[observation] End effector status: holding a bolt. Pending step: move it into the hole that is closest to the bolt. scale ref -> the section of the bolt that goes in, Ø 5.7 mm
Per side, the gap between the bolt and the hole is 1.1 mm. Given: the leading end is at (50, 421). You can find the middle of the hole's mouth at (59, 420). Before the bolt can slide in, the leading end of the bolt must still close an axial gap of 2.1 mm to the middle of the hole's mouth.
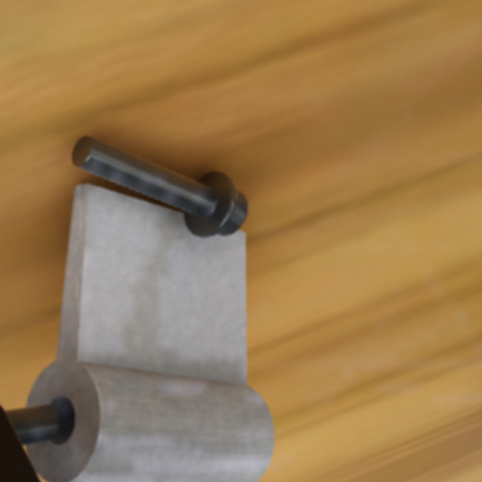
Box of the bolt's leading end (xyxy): [40, 403, 60, 439]
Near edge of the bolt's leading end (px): (60, 422)
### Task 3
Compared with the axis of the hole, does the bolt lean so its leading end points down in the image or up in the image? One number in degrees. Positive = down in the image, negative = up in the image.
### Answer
-11
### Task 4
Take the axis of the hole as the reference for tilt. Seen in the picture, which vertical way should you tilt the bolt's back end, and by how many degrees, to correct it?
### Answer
Up, 11°
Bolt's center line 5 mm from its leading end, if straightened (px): (26, 419)
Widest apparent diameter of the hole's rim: 49 px
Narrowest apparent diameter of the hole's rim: 30 px
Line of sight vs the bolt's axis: 55°
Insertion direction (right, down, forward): [0.75, 0.24, 0.61]
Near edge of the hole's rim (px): (75, 421)
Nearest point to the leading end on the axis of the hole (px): (50, 419)
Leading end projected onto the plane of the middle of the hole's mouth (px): (60, 422)
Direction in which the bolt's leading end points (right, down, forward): [0.78, 0.04, 0.62]
